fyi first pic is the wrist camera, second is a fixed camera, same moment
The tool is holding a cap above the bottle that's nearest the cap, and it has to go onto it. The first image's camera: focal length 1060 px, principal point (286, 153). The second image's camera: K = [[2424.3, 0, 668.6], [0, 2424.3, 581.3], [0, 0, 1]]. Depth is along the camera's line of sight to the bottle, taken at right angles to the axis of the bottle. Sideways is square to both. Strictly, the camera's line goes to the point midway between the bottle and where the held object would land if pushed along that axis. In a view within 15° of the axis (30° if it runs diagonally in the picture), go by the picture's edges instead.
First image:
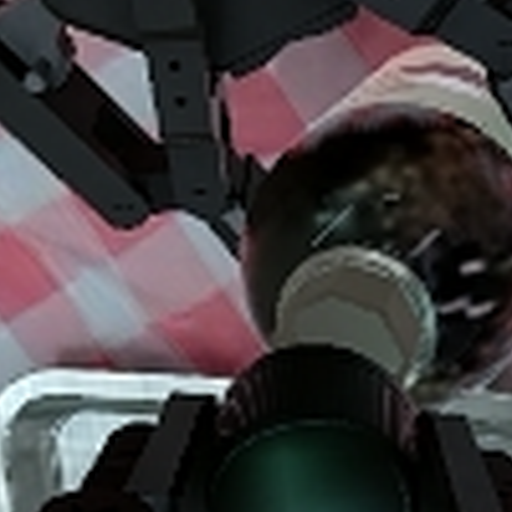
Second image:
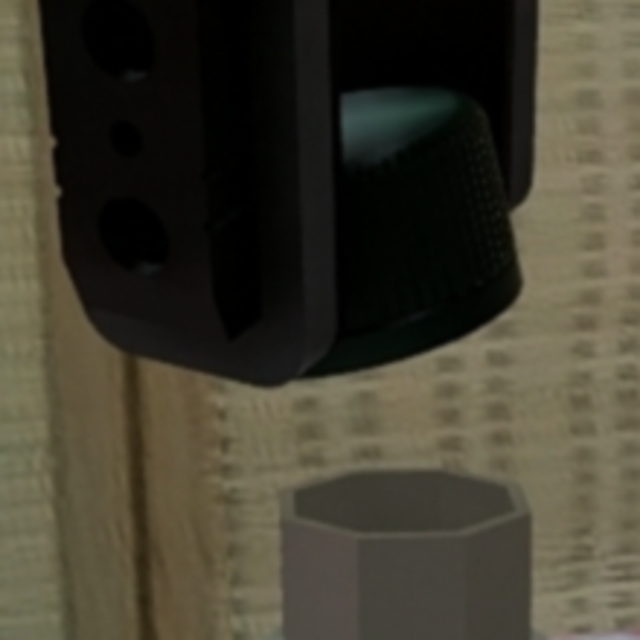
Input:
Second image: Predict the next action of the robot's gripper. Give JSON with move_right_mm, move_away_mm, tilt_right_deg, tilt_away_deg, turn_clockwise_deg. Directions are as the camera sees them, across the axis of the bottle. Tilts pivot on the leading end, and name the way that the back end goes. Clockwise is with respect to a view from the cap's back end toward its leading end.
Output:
{"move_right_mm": 3.3, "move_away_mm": -1.3, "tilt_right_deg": 13, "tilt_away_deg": 6, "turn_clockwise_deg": 0}
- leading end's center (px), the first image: (316, 427)
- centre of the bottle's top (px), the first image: (337, 360)
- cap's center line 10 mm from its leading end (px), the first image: (313, 471)
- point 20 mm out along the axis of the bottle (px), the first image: (309, 415)
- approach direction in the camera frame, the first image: [0.25, -0.22, 0.94]
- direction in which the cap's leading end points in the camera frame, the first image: [0.06, -0.37, 0.93]
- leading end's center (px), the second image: (364, 318)
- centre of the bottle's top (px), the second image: (402, 500)
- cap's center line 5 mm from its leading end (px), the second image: (350, 266)
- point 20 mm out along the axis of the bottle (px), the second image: (399, 286)
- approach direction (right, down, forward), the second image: [-0.02, 0.95, 0.31]
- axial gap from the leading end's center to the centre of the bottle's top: 17 mm
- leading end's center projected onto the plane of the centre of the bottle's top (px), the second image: (367, 496)
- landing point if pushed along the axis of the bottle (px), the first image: (339, 380)
